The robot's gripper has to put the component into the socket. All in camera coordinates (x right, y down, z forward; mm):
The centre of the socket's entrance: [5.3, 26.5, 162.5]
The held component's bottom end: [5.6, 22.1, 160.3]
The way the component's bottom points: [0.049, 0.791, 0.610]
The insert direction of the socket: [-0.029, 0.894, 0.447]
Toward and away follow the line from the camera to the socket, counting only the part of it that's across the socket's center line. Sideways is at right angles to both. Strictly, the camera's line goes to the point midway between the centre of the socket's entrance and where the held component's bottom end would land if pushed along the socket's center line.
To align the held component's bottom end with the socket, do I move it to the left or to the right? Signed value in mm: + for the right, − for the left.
0
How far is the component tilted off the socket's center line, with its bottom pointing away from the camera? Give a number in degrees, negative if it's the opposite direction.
+11
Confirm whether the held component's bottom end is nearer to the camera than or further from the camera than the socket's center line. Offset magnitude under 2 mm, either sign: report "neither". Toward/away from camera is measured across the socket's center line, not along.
neither
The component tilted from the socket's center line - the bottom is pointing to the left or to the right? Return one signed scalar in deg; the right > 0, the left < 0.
+4
